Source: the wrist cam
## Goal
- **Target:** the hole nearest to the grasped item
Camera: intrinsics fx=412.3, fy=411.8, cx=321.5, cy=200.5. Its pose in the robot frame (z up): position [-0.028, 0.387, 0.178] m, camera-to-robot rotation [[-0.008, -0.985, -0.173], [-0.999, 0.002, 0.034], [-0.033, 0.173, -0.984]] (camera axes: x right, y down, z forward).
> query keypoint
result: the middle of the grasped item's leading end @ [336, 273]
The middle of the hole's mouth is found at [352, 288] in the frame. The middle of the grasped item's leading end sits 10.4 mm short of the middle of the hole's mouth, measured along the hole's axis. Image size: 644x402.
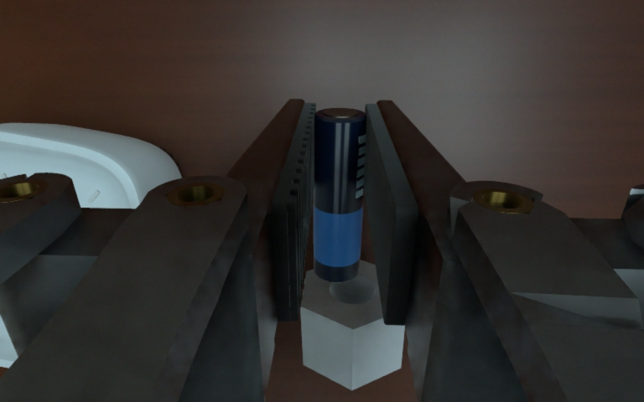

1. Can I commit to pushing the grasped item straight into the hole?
No. Shift the grasped item 5.3 mm right and 6.0 mm away from the camera. Then push it straight in.
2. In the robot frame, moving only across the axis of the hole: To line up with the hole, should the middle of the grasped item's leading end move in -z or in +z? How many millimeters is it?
-z, 5.6 mm
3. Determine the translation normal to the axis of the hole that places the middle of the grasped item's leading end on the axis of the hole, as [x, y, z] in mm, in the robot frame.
[1.7, -5.4, -5.6]
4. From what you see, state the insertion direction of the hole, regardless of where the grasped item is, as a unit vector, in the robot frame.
[-0.96, 0.00, -0.28]
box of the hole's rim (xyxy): [329, 275, 375, 304]
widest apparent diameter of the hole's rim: 46 px
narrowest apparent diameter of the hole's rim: 29 px
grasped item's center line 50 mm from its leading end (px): [340, 112]
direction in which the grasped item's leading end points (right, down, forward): [-0.01, 0.90, 0.43]
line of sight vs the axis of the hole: 51.6 deg
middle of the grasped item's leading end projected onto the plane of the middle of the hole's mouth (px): [336, 300]
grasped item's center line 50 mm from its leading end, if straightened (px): [335, 113]
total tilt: 1.6 deg
